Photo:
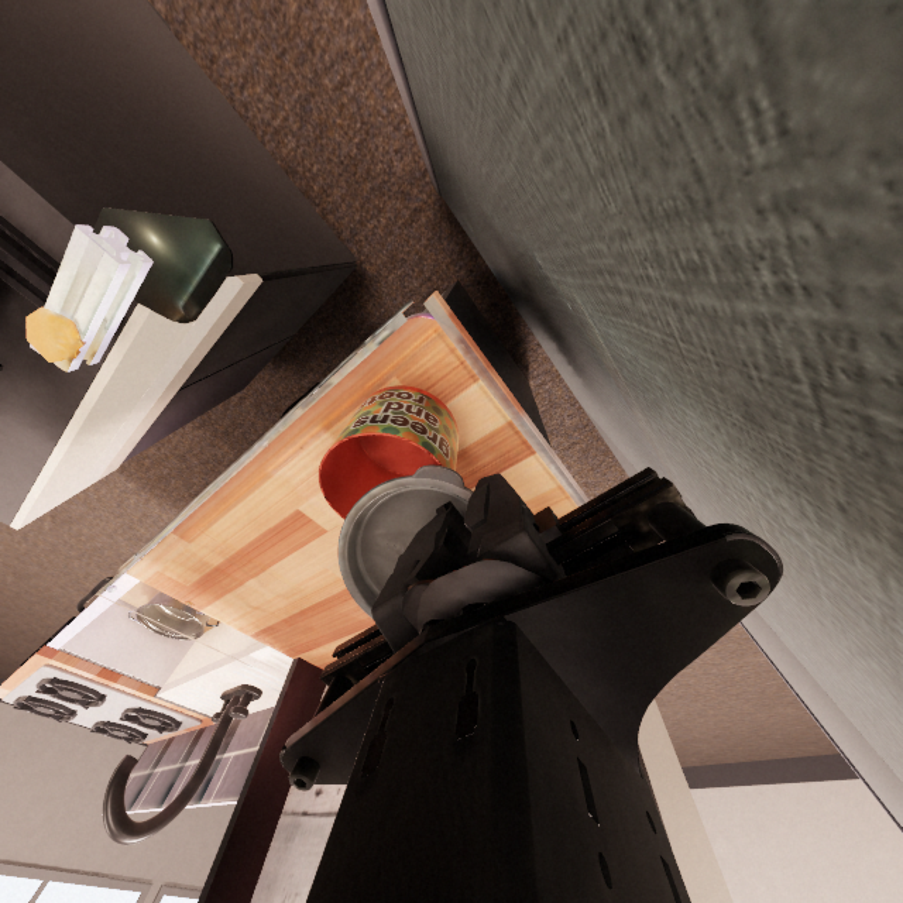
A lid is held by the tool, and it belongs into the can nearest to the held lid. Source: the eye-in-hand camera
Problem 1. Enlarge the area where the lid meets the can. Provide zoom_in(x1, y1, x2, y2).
zoom_in(180, 210, 610, 640)
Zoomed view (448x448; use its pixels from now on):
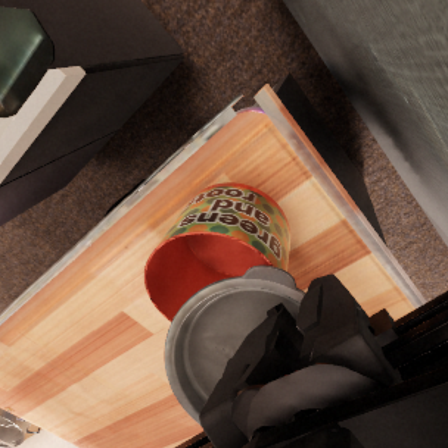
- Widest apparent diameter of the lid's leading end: 147 px
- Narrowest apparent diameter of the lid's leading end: 133 px
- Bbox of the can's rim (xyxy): [146, 234, 281, 338]
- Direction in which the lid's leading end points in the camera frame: [0.09, -0.18, 0.98]
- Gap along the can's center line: 29.7 mm
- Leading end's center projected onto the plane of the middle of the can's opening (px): (265, 303)
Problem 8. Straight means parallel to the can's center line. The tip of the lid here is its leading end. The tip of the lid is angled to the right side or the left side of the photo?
It is angled to the right side.
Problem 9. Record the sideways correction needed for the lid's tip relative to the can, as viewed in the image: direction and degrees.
Left, 7°
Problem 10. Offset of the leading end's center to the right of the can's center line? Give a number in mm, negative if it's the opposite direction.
23.5
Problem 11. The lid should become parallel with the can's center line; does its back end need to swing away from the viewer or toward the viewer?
Away
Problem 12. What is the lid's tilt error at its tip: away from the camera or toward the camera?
The tip is off by 22° away from the camera.
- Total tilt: 23 degrees
